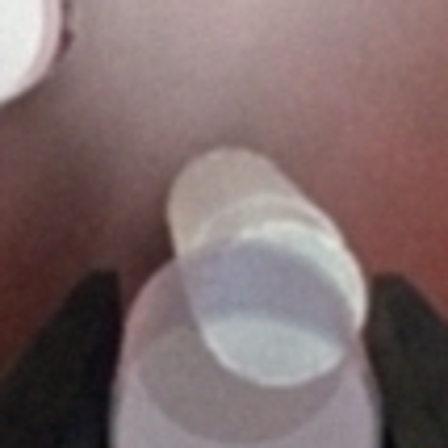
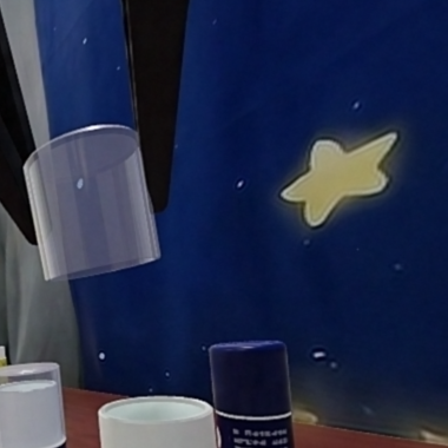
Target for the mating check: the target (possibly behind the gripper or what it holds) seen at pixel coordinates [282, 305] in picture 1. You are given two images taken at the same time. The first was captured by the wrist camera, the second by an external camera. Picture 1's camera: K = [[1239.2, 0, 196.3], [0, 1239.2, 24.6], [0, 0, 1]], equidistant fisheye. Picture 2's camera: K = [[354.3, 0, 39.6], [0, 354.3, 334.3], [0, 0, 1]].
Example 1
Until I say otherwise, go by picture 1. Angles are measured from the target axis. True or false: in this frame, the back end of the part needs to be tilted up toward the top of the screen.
True
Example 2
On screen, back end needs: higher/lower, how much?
Higher, 6°
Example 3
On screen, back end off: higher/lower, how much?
Lower, 6°
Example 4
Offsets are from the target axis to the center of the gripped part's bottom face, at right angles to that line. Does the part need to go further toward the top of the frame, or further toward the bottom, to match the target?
Further toward the bottom
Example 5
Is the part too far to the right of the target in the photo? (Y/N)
N
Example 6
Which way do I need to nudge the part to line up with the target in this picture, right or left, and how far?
Right, 8 mm
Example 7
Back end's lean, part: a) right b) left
b
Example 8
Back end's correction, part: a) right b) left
a
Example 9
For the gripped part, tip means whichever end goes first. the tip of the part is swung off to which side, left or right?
right
